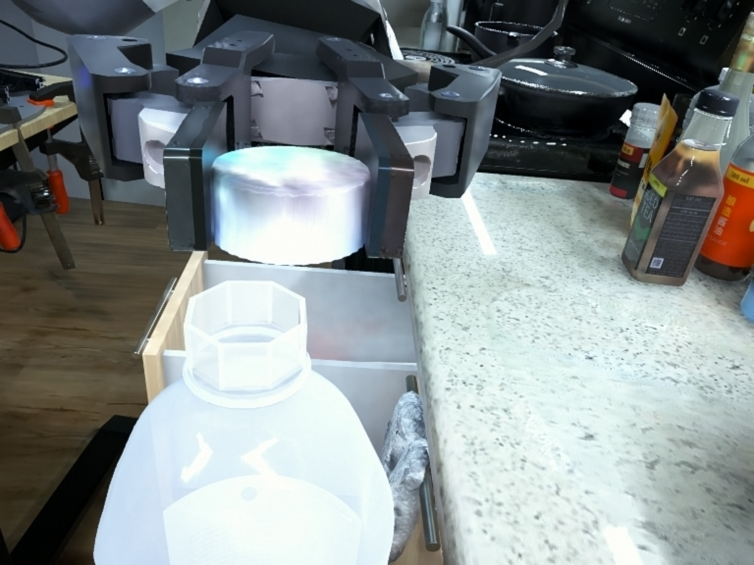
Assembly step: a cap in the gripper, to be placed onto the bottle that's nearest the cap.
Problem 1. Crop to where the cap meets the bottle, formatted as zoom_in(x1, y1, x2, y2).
zoom_in(130, 100, 470, 440)
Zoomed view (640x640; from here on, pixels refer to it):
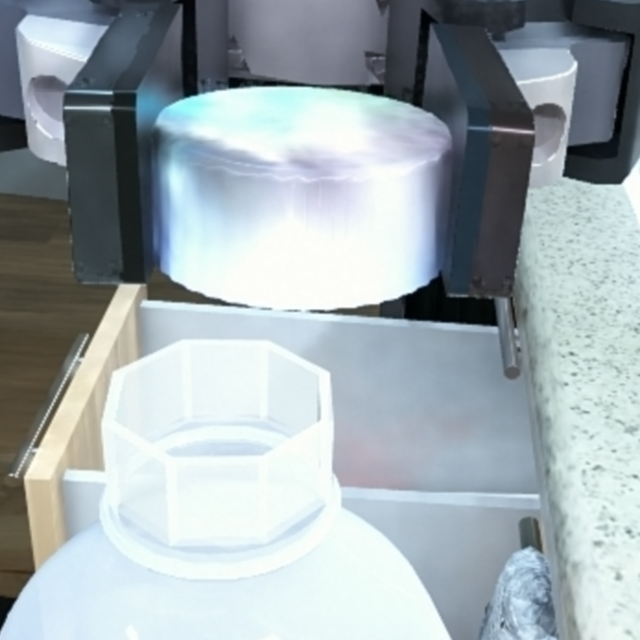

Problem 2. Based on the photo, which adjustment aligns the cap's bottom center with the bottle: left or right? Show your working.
Bottom at x=301, y=249, bottle at x=221, y=397
Gap along the axis ≈ 18.6 mm
Pushed straight on, it lands at x=298, y=383
Its miss has a component of 77.5 px right
Scale that way ≈ 8.28 px/mm
Offset = 77.5 / 8.28 = 9.4 mm
Final answer: left

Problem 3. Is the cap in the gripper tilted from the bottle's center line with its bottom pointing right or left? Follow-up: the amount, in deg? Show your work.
Bottom at x=301, y=249
10 mm back along its center line: x=303, y=167
If it were straight, that would be at x=303, y=169
The difference has a component of 0.5 px left
At about 9.02 px/mm, that's 0.5 / 9.02 = 0.1 mm
Its rear end leans asin(0.1 / 10) = 1° that way, so its bottom points right
Final answer: right, 1°

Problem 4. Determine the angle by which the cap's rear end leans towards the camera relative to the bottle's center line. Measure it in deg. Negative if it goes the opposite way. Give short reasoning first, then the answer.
If it were straight, the cap would be seen about 63° from end-on
It's seen about 67° from end-on
Its rear end leans 67 - 63 = 4° away from the camera, so its bottom points towards the camera
Final answer: -4

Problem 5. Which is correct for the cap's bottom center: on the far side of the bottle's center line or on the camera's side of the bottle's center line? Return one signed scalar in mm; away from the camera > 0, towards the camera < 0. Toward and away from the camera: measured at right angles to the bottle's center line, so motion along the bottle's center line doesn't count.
+3.0

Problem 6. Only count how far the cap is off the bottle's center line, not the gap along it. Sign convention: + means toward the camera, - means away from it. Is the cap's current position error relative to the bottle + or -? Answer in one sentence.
The error is -.
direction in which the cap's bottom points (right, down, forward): [-0.08, 0.89, 0.45]
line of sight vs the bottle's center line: 56°
